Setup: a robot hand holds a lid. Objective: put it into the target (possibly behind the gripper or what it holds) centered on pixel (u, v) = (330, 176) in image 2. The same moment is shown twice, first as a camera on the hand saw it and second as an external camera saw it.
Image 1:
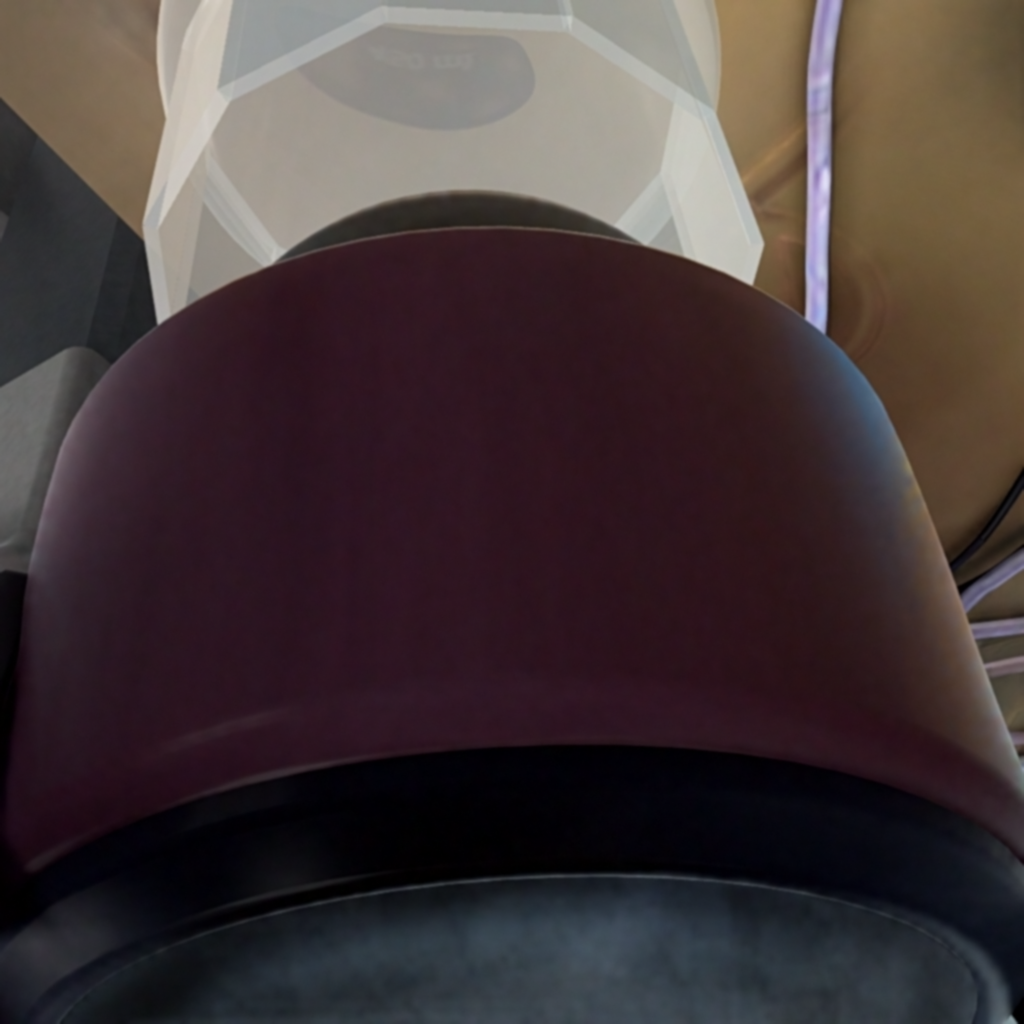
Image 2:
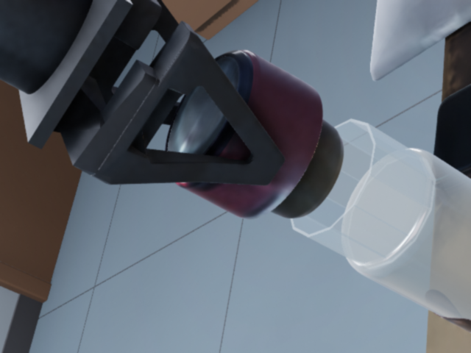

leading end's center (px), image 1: (469, 383)
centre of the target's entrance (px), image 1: (459, 301)
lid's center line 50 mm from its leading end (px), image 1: (500, 855)
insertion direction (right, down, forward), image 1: [-0.08, -0.73, 0.68]
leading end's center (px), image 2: (313, 174)
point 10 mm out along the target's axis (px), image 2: (314, 167)
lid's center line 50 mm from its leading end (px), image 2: (227, 127)
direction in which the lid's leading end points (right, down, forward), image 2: [0.80, 0.42, 0.43]
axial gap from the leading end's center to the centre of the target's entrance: 9 mm
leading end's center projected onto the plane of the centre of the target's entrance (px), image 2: (328, 182)
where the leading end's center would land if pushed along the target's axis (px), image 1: (464, 325)
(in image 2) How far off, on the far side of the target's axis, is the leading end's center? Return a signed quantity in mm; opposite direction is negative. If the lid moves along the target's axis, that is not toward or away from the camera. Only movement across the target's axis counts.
-1
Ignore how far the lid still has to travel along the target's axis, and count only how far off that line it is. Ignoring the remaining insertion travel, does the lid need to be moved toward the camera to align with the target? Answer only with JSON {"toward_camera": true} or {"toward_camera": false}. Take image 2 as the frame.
{"toward_camera": false}
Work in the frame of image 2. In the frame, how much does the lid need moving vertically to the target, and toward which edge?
3 mm, toward the top edge
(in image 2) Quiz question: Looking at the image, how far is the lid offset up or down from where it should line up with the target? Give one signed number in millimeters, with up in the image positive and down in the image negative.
-3 mm
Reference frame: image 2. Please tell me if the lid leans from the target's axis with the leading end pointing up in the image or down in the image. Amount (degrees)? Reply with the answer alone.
up, 1°
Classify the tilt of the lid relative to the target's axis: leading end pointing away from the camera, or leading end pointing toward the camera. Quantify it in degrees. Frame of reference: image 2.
0°
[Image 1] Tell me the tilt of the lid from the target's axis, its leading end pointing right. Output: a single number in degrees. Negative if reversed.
1
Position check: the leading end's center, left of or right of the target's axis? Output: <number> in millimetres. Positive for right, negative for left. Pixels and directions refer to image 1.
0
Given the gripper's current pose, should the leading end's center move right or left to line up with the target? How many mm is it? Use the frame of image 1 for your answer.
0 mm
